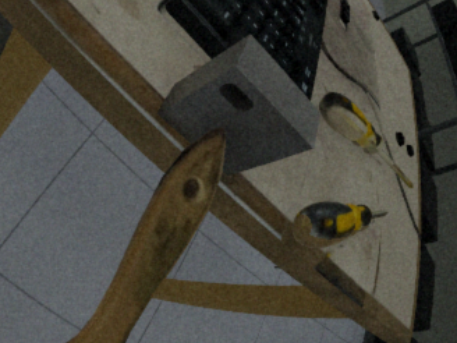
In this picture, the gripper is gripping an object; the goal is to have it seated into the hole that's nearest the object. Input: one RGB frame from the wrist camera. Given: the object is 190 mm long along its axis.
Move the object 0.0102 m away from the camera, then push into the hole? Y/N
No. That move goes the wrong way. Tilt the object's rear end 2.6° right and 3.3° toward the camera, pivoting on its leading end. Move the object 0.0102 m toward the camera. Then guide it straight in.
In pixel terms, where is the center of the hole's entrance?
[236, 97]
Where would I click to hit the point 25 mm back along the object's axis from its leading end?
[197, 174]
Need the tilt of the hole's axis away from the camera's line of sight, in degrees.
45.9
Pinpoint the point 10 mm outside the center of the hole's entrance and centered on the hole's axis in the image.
[229, 113]
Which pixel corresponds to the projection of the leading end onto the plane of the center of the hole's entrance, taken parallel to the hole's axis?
[228, 111]
